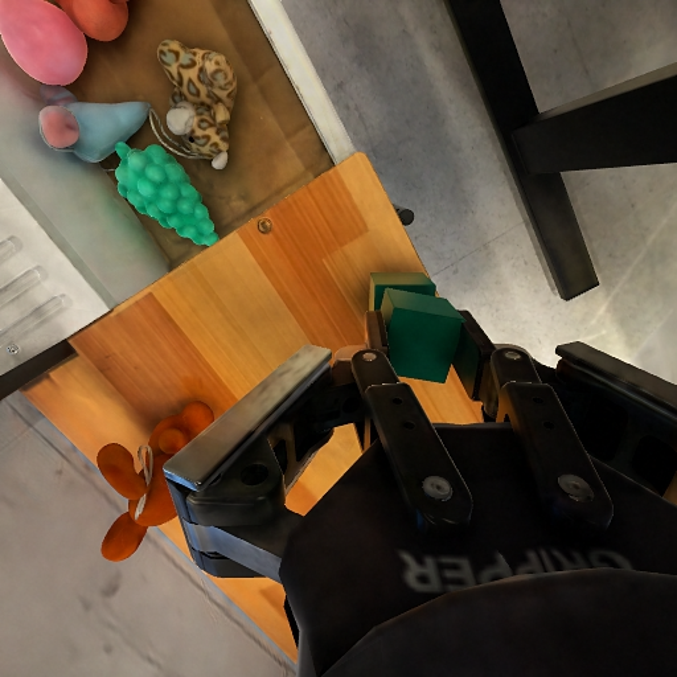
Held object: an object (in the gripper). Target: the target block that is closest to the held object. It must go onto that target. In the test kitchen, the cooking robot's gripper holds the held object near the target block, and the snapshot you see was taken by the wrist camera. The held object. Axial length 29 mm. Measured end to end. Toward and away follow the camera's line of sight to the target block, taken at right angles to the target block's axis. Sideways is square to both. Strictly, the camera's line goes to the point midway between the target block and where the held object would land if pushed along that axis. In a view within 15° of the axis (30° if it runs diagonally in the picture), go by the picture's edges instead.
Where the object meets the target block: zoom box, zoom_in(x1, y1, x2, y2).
zoom_in(310, 250, 450, 390)
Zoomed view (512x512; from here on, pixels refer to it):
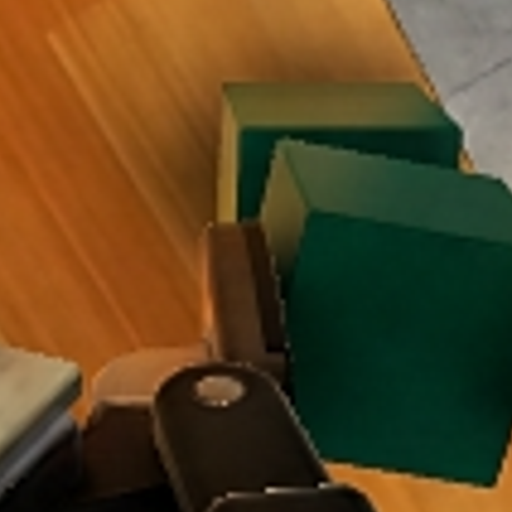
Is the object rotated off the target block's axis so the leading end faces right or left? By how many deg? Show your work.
Leading end at [361, 264]
20 mm back along its center line: [391, 324]
If it were straight, that would be at [391, 322]
The difference has a component of 1.4 px left
At about 8.8 px/mm, that's 1.4 / 8.8 = 0.2 mm
Its rear end leans asin(0.2 / 20) = 1° that way, so its leading end points right
So: right, 1°
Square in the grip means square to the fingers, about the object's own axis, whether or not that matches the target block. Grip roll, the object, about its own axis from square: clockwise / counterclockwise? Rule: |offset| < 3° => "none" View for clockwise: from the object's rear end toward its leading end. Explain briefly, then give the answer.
Across its leading end, its midline runs from [251, 245] to [470, 283]
Square in the fingers, that would run from [248, 267] to [474, 261]
So it's rolled about 12° clockwise
So: clockwise
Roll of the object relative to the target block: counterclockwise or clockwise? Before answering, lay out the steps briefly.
Across its leading end, its midline runs from [251, 245] to [470, 283]
Matched to the target block, that would run from [249, 264] to [474, 264]
So it's rolled about 10° clockwise
So: clockwise
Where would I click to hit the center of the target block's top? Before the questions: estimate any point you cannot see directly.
[344, 236]
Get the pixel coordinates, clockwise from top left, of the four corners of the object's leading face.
[277, 136], [502, 176], [439, 383], [227, 347]
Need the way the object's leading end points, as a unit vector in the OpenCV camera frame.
[0.00, -0.39, 0.92]
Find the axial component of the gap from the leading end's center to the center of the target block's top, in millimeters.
7.1 mm
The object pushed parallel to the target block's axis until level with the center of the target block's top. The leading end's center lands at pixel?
[352, 246]
